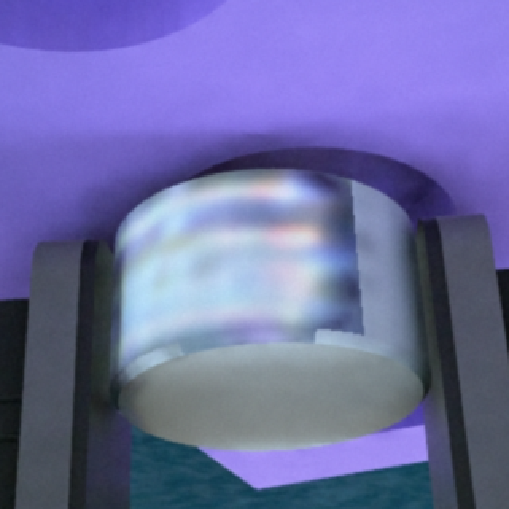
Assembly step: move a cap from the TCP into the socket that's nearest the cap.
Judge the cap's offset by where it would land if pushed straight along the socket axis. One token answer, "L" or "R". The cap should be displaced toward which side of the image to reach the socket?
R
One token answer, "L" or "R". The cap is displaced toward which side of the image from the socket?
L
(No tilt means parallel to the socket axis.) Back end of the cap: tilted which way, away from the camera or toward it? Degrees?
Away from the camera, 2.4°
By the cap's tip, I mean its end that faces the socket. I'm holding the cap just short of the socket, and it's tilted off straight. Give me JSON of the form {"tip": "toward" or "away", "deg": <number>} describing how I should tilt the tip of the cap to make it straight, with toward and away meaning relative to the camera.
{"tip": "away", "deg": 2.4}
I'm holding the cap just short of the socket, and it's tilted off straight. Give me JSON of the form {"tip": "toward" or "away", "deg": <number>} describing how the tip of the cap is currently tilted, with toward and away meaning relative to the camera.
{"tip": "toward", "deg": 2.4}
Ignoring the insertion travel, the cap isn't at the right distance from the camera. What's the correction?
Move it farther from the camera.
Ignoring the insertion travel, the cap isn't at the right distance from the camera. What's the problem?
It's too close to the camera.
